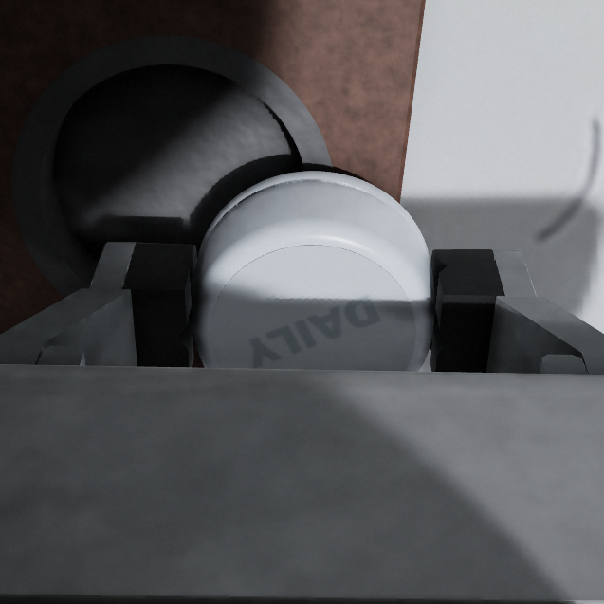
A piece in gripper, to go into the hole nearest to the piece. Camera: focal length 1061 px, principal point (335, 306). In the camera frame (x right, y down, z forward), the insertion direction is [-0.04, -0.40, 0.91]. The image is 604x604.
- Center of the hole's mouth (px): (174, 198)
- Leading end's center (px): (314, 276)
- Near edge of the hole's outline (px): (187, 65)
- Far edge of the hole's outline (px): (163, 318)
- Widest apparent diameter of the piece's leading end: 233 px
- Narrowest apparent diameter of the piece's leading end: 203 px
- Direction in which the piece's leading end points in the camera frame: [-0.01, -0.52, 0.86]
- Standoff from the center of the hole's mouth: 5 mm
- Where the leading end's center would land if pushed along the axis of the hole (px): (313, 265)

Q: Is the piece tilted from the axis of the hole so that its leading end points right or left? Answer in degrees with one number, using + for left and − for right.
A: 0

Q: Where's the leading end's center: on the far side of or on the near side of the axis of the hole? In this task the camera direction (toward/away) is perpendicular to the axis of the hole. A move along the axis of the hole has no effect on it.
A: Far side

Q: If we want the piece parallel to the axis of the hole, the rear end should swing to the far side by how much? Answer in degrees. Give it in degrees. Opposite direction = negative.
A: -8

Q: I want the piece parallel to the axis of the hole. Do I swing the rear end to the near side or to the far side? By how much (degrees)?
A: Near side, 8°
